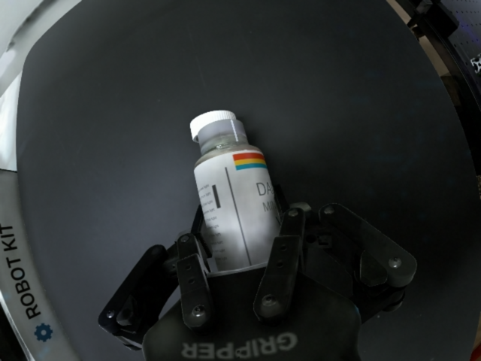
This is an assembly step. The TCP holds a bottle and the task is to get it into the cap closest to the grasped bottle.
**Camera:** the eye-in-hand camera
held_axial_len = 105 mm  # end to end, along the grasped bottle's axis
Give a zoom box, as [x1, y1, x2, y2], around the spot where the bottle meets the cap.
[150, 70, 380, 300]
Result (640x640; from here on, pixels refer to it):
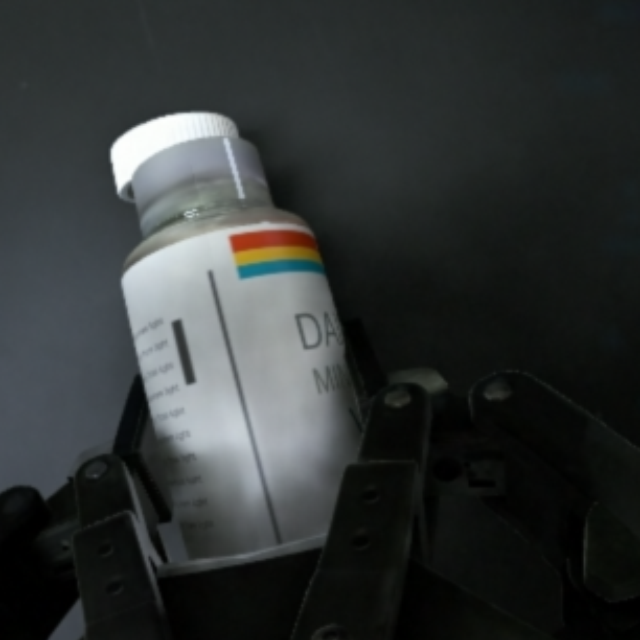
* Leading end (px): [195, 169]

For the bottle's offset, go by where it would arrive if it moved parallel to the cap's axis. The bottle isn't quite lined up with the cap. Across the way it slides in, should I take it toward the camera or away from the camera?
away

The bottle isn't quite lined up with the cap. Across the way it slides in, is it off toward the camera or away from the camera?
toward

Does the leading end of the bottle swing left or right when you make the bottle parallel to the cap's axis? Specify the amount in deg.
Right, 0.8 degrees

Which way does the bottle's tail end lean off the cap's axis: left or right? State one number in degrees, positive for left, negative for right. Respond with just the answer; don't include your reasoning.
-0.8

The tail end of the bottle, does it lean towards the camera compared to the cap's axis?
Yes

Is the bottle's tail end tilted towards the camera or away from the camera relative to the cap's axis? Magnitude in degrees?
Towards, 6.8 degrees
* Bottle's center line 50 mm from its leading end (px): [240, 350]
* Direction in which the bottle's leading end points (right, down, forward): [-0.25, -0.95, 0.19]
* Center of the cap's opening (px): [182, 181]
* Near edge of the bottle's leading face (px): [189, 140]
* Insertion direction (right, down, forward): [-0.23, -0.97, 0.07]
